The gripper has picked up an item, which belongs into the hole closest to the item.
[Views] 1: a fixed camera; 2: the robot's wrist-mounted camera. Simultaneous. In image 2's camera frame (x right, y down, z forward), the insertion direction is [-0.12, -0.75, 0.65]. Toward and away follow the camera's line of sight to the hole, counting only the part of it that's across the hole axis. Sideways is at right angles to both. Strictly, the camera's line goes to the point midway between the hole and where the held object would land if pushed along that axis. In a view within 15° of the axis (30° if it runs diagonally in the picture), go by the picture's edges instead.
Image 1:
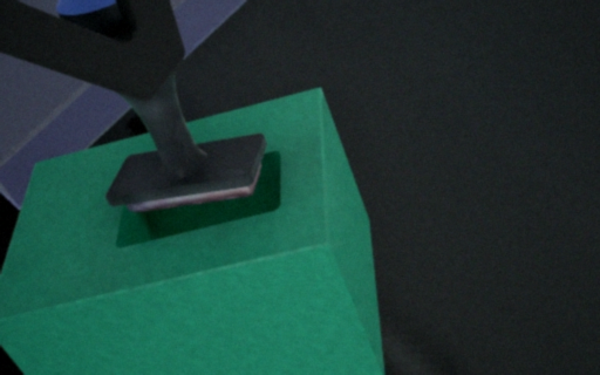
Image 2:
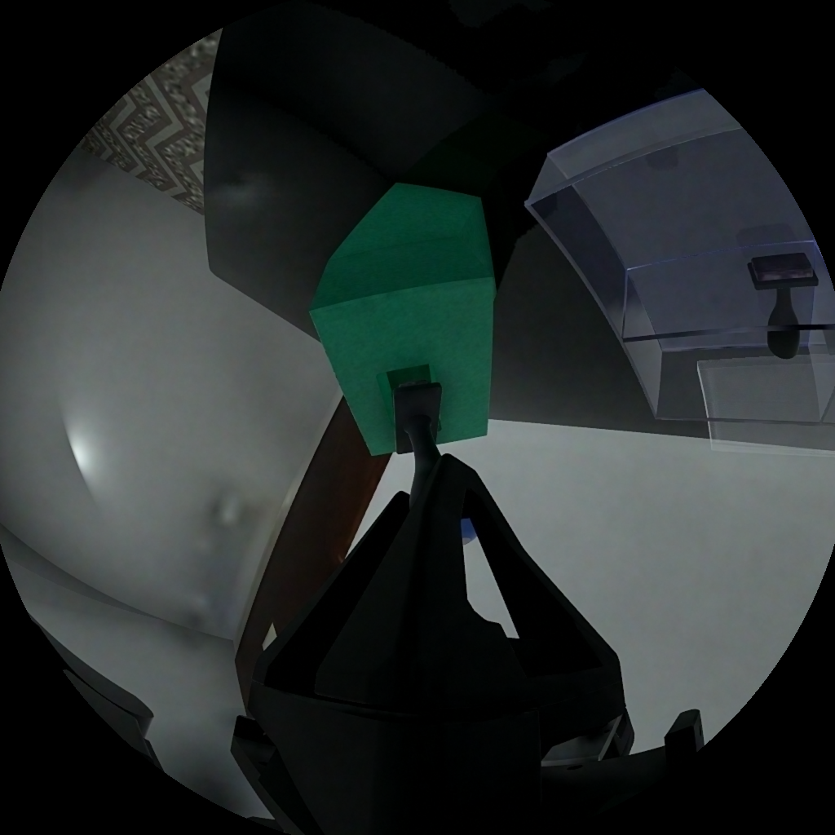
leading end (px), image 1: (196, 191)
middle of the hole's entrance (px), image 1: (199, 198)
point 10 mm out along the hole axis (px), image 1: (184, 169)
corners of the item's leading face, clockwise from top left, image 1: (144, 186), (264, 167), (253, 198), (129, 215)
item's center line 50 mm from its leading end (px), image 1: (116, 14)
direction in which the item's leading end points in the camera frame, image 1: [0.30, 0.79, 0.54]
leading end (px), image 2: (413, 409)
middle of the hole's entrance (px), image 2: (412, 405)
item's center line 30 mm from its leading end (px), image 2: (430, 468)
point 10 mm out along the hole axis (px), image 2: (414, 423)
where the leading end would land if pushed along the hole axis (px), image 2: (412, 406)
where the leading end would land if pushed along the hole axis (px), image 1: (199, 198)
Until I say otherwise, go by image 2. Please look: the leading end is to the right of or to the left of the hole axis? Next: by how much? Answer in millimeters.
0.0 mm
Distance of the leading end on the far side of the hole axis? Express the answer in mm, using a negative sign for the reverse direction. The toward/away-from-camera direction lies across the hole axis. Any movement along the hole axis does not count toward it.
0.2
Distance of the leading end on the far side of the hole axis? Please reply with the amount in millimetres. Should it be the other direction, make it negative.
0.2
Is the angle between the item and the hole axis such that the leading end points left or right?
left
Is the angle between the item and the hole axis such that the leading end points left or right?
left
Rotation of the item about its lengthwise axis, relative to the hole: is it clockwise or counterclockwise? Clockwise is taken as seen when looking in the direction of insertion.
clockwise
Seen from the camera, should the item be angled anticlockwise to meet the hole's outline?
Yes
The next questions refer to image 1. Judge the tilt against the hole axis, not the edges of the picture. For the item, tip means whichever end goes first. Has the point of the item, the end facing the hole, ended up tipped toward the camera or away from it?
Toward the camera
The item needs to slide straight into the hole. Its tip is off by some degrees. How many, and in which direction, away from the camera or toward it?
6 degrees, toward the camera.
